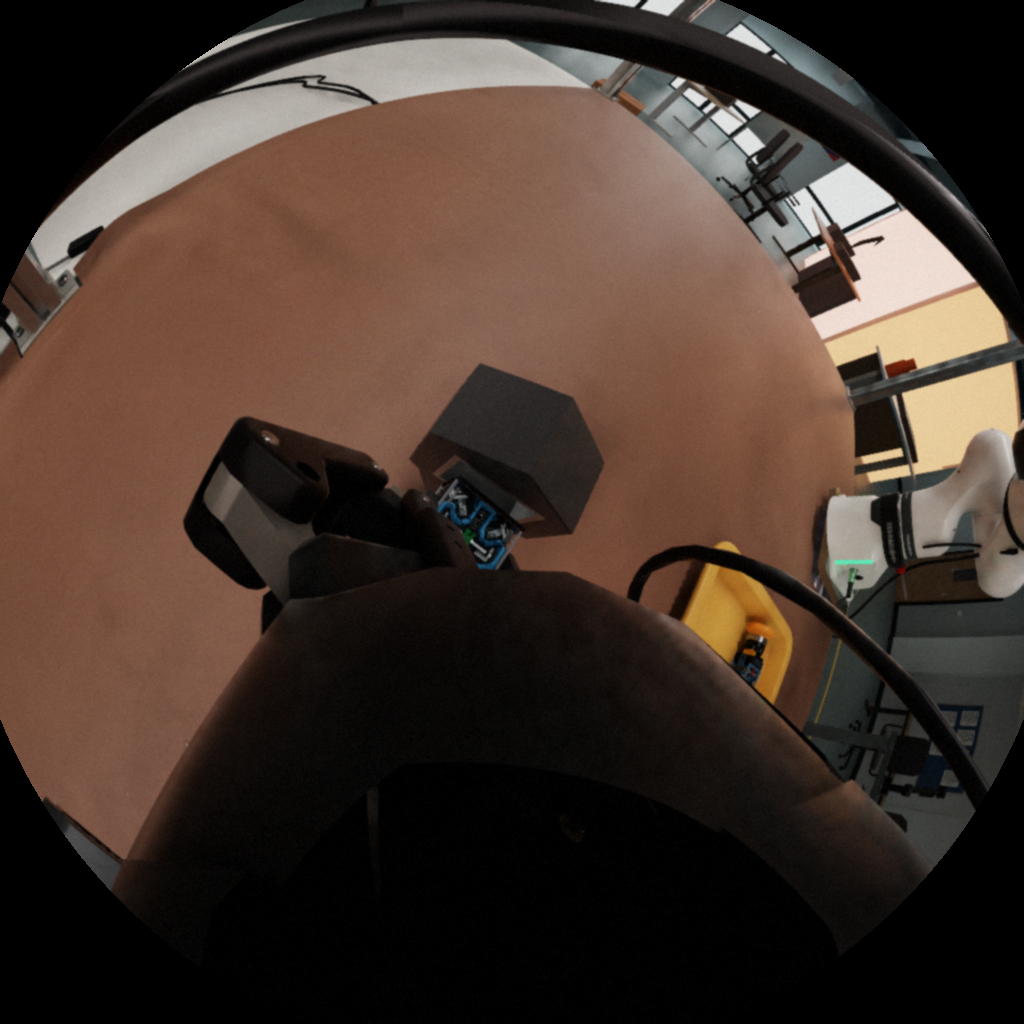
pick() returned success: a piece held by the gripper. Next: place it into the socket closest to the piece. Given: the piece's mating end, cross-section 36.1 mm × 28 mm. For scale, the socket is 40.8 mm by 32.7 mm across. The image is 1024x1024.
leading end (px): [482, 504]
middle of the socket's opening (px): [485, 494]
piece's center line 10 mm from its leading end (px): [469, 522]
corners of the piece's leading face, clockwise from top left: [442, 482], [459, 474], [525, 528], [500, 528]
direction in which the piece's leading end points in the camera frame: [0.54, -0.79, 0.28]
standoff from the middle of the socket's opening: 5 mm
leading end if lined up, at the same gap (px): [479, 504]
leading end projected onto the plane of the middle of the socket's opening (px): [487, 493]

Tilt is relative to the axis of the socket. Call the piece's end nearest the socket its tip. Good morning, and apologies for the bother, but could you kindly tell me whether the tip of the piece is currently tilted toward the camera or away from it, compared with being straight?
Toward

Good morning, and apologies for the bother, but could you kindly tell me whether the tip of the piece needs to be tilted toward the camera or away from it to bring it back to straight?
Away

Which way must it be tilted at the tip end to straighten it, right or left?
left
